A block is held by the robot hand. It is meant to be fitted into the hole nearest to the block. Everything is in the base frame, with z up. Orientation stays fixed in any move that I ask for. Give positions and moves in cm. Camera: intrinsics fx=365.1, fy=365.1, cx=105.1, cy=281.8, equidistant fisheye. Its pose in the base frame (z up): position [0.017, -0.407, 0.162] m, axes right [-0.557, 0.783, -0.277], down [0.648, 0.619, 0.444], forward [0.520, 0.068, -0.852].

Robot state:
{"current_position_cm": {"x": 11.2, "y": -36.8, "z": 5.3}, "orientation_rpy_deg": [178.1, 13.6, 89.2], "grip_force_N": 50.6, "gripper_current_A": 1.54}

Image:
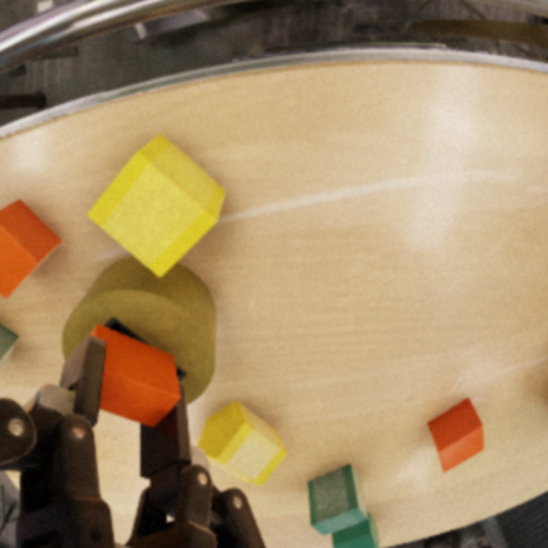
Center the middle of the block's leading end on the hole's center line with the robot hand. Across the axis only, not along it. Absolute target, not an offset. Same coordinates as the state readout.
{"x": 11.6, "y": -36.1, "z": 5.3}

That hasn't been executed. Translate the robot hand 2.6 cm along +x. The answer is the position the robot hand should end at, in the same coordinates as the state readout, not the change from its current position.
{"x": 13.8, "y": -36.8, "z": 5.3}

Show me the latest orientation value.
[178.1, 13.6, 89.2]
